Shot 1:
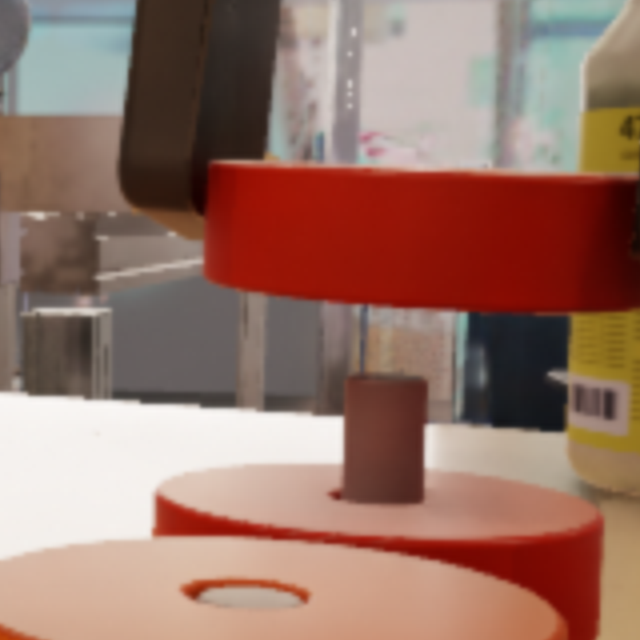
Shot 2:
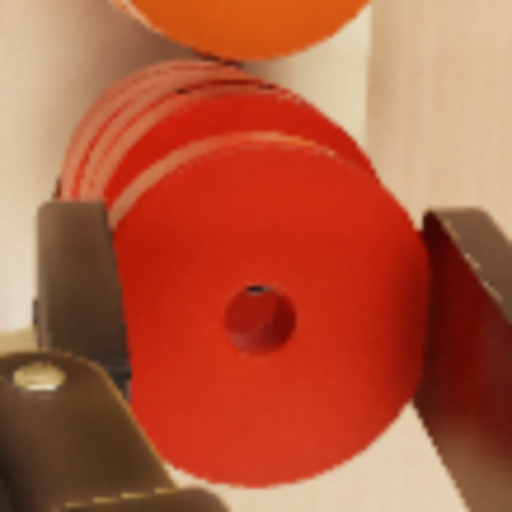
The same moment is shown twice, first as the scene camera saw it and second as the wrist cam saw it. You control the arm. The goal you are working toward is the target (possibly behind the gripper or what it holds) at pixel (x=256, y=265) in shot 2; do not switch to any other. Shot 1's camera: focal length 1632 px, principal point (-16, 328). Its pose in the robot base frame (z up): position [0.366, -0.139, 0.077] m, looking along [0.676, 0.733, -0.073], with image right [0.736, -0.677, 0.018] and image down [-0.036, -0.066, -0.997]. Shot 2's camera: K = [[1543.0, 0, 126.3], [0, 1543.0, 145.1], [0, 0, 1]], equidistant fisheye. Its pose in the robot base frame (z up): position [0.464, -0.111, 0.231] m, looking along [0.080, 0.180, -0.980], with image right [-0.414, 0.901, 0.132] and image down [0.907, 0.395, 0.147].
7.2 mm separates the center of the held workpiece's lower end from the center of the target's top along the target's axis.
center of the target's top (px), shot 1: (386, 375)
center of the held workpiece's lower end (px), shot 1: (421, 290)
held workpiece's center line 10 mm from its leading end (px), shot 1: (429, 171)
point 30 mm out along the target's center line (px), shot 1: (399, 15)
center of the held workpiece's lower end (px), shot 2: (249, 299)
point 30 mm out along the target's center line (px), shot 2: (323, 335)
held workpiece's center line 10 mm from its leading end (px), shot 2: (266, 320)
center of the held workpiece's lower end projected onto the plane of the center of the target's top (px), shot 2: (236, 284)
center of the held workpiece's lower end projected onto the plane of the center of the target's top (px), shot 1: (418, 375)
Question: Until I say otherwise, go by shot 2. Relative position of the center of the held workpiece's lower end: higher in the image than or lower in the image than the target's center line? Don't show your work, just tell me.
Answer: lower
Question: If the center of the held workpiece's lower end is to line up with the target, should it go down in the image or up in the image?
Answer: up
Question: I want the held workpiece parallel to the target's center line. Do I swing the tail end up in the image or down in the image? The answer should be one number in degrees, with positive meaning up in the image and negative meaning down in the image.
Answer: -2
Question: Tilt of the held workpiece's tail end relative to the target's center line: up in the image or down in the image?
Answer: up
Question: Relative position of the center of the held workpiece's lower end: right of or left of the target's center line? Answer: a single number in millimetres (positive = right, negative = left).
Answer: -2.3
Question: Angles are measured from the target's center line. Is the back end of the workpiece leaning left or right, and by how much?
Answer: Left, 2°
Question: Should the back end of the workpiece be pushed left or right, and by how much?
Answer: Right, 2°
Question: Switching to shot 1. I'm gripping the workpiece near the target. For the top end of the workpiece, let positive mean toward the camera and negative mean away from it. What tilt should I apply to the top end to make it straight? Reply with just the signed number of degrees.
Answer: -2
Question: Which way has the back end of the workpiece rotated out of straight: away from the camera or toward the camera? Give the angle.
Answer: Toward the camera, 2°
